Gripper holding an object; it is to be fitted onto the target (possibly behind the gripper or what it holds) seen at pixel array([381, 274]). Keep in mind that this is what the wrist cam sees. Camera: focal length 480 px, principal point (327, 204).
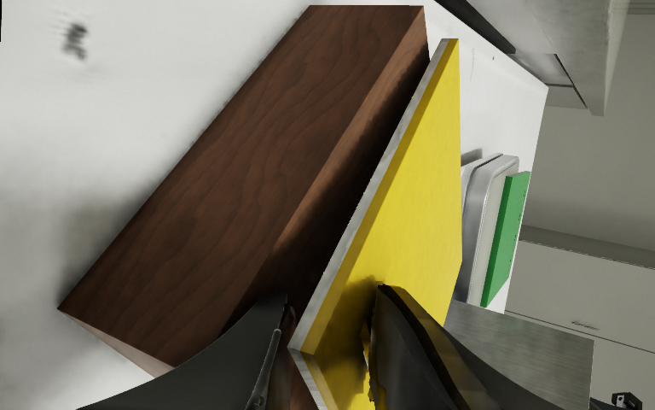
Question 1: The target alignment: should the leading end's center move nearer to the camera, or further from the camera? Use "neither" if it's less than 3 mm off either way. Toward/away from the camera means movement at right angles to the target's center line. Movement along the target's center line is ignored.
neither

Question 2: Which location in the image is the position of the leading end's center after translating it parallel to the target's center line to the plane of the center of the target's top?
(382, 275)

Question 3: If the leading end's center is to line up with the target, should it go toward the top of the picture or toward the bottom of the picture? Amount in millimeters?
up, 0.2 mm

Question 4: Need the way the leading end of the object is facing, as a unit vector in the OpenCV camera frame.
[-0.90, -0.15, 0.41]

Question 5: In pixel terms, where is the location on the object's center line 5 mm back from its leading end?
(419, 285)

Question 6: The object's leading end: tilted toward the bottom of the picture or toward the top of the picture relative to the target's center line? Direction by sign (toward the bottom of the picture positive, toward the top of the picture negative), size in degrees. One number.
3.4

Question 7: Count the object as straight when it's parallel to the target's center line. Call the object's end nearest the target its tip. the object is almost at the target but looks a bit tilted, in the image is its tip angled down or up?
its tip is angled down.

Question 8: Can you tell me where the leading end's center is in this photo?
(405, 282)

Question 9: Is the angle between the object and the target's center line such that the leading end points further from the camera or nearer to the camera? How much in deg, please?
nearer, 3.0 degrees

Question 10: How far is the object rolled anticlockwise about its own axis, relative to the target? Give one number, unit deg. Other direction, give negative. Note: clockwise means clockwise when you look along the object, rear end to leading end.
-5.9

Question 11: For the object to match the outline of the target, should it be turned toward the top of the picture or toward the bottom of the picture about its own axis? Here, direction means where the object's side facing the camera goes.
down

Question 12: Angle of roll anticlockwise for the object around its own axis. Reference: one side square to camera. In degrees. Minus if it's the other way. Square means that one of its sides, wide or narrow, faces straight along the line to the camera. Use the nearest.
-33.6
